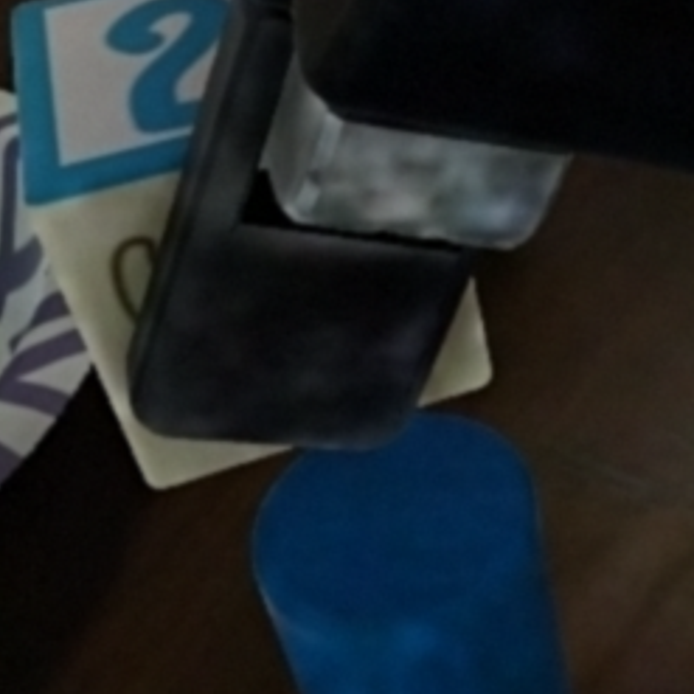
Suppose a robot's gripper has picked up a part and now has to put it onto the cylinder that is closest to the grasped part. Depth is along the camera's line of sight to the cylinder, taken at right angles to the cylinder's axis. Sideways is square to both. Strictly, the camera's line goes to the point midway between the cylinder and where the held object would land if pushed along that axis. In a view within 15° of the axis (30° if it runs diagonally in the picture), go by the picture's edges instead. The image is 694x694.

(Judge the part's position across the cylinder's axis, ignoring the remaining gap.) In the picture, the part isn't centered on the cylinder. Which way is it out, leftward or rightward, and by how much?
Leftward, 4 mm
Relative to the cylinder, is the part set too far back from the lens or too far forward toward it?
Too far back from the lens, 2 mm.
